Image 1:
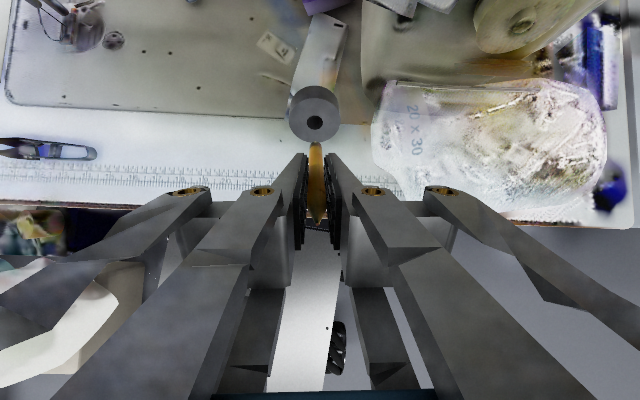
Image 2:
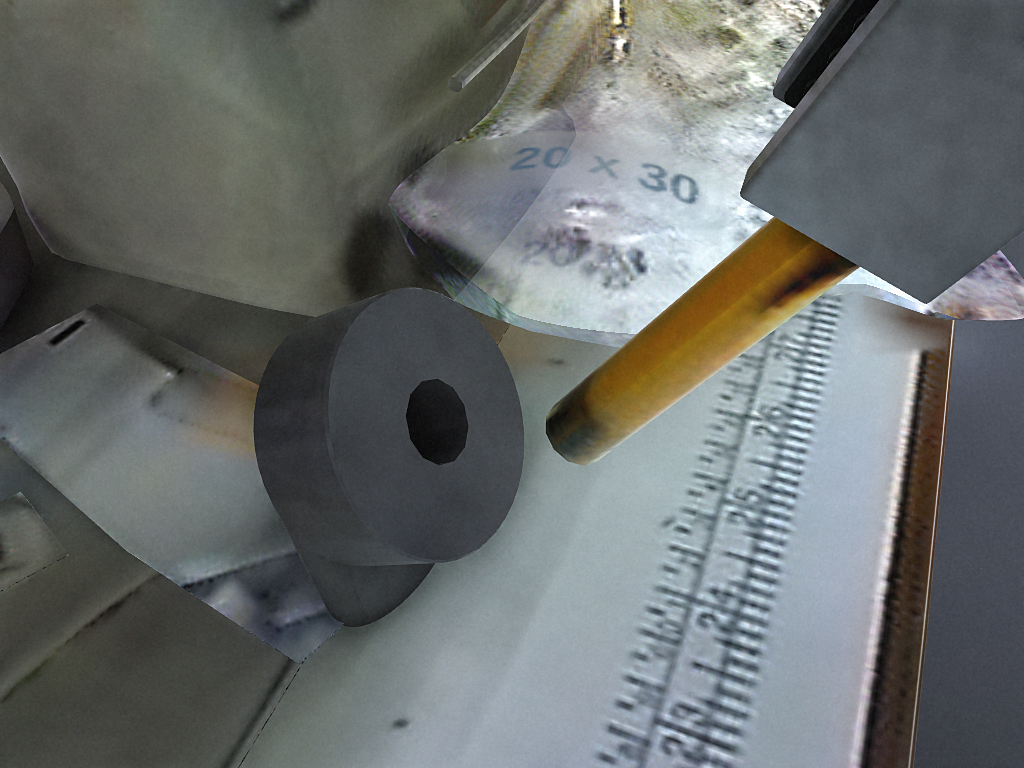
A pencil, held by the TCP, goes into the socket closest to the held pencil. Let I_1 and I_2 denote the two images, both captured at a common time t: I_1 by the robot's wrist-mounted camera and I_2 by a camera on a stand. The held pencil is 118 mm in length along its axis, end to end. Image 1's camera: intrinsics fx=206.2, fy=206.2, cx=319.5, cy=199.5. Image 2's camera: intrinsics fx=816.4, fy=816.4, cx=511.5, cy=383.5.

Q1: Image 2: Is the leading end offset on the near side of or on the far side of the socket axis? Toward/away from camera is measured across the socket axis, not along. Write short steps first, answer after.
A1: Image 2: leading end at [572, 435], socket at [438, 421]
Image 1: leading end at [315, 147], socket at [314, 122]
Let g be the gap along the axis, d the offset away from image 2's camera, and s the offset downward in image 2
s ≈ 6.5 mm
In image 2 it looks 21.4 mm out along the axis: 0.72 g + 0.7 d - 0.02 s = 21.4
In image 1 it looks 0.4 mm across the axis (right is positive): 0.74 d - 0.67 s = 0.4
Solving: g = 23.7 mm, d = 6.4 mm
Answer: Far side
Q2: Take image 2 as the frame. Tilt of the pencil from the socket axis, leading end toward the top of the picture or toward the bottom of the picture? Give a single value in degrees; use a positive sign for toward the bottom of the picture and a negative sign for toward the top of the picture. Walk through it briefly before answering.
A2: Leading end at [572, 435]
50 mm back along its center line: [782, 267]
If it were straight, that would be at [886, 385]
The difference has a component of 130.8 px toward the top of the picture
At about 8.03 px/mm, that's 130.8 / 8.03 = 16.3 mm
Its tail end leans asin(16.3 / 50) = 19° that way, so its leading end points toward the bottom of the picture
Answer: 19
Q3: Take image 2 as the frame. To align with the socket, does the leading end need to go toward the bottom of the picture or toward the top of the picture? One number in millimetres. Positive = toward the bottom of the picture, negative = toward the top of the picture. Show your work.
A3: Leading end at [572, 435], socket at [438, 421]
Gap along the axis ≈ 23.8 mm
Pushed straight in, it lands at [468, 452]
Its miss has a component of 35.4 px toward the bottom of the picture
Scale that way ≈ 5.49 px/mm
Offset = 35.4 / 5.49 = 6.4 mm
Answer: -6.4
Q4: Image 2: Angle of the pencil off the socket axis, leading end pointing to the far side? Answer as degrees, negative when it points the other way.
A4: 18
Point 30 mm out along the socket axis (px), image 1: [315, 144]
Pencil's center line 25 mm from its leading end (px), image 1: [315, 155]
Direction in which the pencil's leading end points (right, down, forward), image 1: [-0.03, -0.50, 0.87]
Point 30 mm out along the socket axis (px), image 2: [573, 394]
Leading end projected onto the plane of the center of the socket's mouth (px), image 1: [315, 130]
